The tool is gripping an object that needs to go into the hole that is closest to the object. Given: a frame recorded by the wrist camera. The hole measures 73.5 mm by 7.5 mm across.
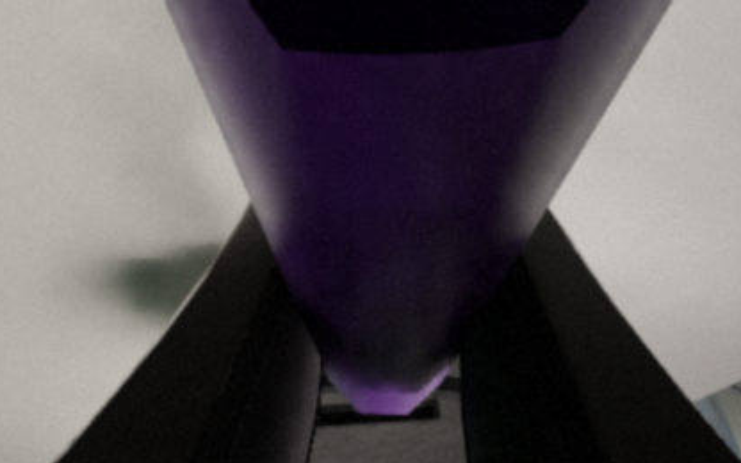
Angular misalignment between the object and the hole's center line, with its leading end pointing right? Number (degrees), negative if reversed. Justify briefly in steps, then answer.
Leading end at [380, 416]
50 mm back along its center line: [381, 395]
If it were straight, that would be at [384, 380]
The difference has a component of 3.2 px left
At about 3.79 px/mm, that's 3.2 / 3.79 = 0.8 mm
Its back end leans asin(0.8 / 50) = 1° that way, so its leading end points right
Answer: 1
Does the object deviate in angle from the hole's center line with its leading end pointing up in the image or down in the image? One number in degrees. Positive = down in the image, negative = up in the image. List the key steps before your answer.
Leading end at [380, 416]
50 mm back along its center line: [381, 395]
If it were straight, that would be at [384, 380]
The difference has a component of 15.0 px down in the image
At about 3.68 px/mm, that's 15.0 / 3.68 = 4.1 mm
Its back end leans asin(4.1 / 50) = 5° that way, so its leading end points up in the image
Answer: -5
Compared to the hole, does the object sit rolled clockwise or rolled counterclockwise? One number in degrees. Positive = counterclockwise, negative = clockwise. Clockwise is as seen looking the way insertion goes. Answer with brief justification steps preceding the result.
Across its leading end, its midline runs from [278, 412] to [484, 420]
Matched to the hole, that would run from [278, 423] to [484, 409]
So it's rolled about 6° clockwise
Answer: -6
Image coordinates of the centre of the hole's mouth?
[332, 415]
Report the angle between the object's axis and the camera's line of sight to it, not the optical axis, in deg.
6°
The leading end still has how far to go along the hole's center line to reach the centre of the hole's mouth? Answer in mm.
Can't tell exactly from nearly end-on: probably 0 to 23 mm. A look from the side would help.
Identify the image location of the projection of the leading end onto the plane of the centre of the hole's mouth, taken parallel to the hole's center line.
[380, 418]
